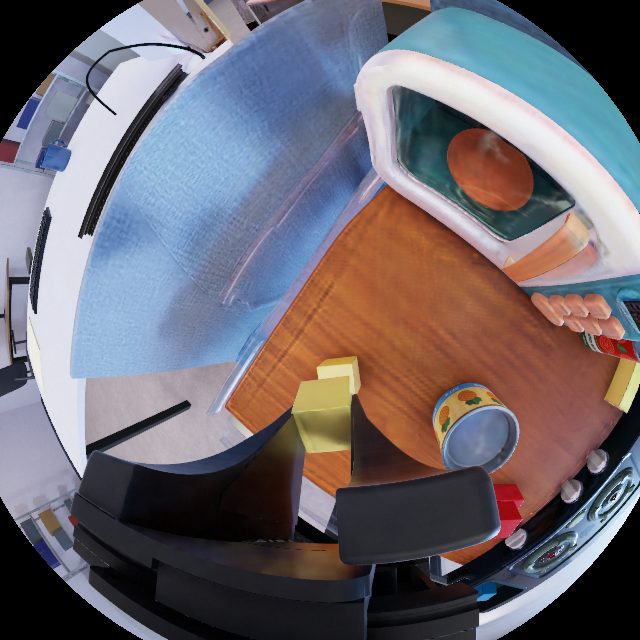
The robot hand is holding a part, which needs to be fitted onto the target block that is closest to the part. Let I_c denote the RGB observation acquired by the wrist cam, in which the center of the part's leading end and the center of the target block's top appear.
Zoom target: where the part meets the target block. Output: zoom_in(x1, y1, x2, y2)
zoom_in(290, 310, 420, 440)
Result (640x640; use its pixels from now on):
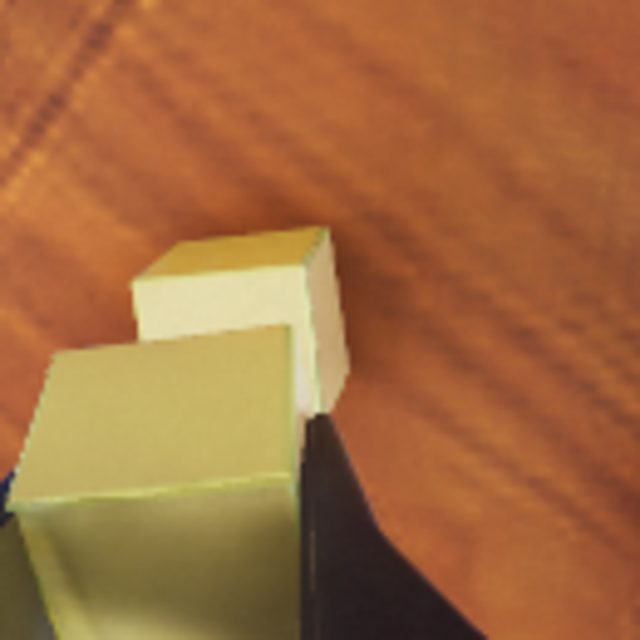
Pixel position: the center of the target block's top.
[227, 356]
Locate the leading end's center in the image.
[197, 438]
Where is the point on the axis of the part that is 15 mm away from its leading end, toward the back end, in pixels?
[188, 517]
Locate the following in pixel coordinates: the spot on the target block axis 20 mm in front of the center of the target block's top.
[198, 397]
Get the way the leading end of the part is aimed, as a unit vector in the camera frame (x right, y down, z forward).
[0.10, -0.32, 0.94]
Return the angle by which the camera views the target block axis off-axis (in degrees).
22
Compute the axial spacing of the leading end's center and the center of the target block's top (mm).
53.6
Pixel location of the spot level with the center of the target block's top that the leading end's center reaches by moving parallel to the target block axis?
[276, 316]
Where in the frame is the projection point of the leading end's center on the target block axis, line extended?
[134, 486]
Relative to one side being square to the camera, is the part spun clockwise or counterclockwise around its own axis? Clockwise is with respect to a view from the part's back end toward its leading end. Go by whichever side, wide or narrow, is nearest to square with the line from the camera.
counterclockwise
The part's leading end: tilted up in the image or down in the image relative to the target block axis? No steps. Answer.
up
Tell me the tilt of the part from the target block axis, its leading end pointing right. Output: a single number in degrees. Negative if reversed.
-10
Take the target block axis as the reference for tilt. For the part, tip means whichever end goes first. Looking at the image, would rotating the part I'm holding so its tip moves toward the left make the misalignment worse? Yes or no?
Yes
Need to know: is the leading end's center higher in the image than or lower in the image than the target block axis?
higher
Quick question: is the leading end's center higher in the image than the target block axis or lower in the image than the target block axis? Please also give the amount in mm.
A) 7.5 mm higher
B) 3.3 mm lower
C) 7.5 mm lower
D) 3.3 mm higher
A
